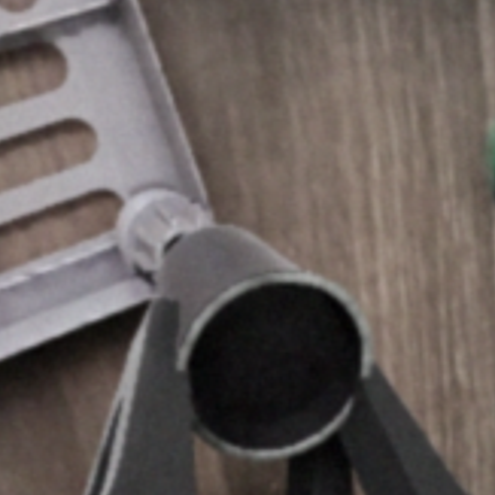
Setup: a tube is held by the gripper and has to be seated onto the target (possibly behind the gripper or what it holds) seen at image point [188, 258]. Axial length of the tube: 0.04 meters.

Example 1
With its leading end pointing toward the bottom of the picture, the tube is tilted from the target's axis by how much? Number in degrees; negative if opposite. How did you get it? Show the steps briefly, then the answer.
Leading end at [215, 281]
30 mm back along its center line: [258, 342]
If it were straight, that would be at [264, 323]
The difference has a component of 18.9 px toward the bottom of the picture
At about 6.51 px/mm, that's 18.9 / 6.51 = 2.9 mm
Its rear end leans asin(2.9 / 30) = 6° that way, so its leading end points toward the top of the picture
Final answer: -6
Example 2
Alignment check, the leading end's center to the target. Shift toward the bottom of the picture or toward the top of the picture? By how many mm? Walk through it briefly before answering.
Leading end at [215, 281], target at [188, 258]
Gap along the axis ≈ 24.7 mm
Pushed straight on, it lands at [189, 258]
Its miss has a component of 0.4 px toward the bottom of the picture
Scale that way ≈ 4.37 px/mm
Offset = 0.4 / 4.37 = 0.1 mm
Final answer: 0.1 mm up
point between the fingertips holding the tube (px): [241, 329]
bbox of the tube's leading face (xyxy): [156, 223, 272, 336]
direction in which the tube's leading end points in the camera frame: [-0.29, -0.32, 0.90]
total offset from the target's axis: 0.3 mm
